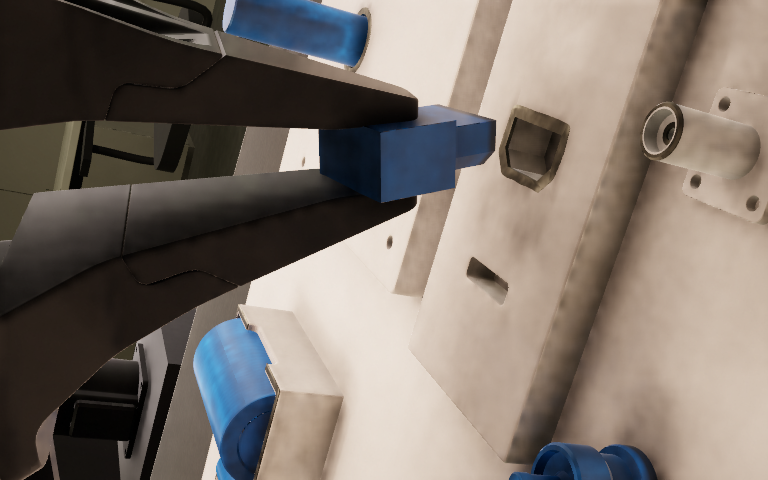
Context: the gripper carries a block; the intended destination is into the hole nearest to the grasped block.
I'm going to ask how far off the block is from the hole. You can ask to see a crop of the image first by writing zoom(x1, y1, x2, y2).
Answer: zoom(300, 0, 600, 300)
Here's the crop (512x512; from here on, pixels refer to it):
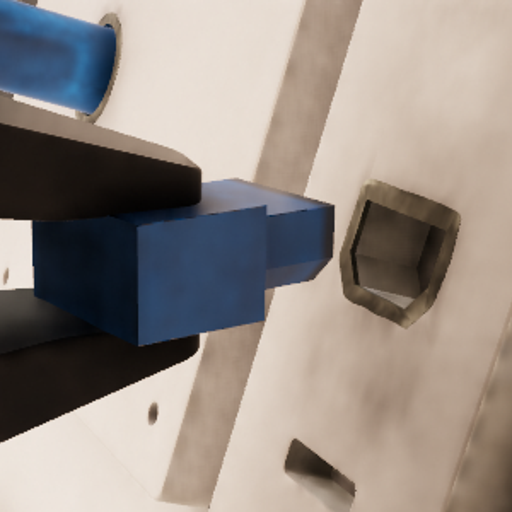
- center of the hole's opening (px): (391, 255)
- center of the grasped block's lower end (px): (282, 230)
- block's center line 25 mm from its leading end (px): (86, 262)
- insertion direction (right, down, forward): [0.90, 0.16, 0.39]
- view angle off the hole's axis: 59 degrees
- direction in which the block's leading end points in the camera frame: [0.84, -0.19, 0.51]
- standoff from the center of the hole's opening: 14.5 mm
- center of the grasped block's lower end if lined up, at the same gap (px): (280, 228)
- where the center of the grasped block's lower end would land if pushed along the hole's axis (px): (392, 257)
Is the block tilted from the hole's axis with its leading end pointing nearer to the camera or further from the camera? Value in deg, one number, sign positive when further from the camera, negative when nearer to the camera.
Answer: 12
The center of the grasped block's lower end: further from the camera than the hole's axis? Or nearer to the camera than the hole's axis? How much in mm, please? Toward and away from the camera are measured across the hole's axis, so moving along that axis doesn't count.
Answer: nearer, 0.4 mm
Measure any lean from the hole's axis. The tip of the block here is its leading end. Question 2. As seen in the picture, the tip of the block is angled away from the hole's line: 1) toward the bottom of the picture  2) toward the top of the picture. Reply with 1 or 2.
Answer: 2
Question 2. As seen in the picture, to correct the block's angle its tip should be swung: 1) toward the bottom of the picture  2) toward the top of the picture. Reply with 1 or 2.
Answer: 1
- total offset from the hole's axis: 0.4 mm
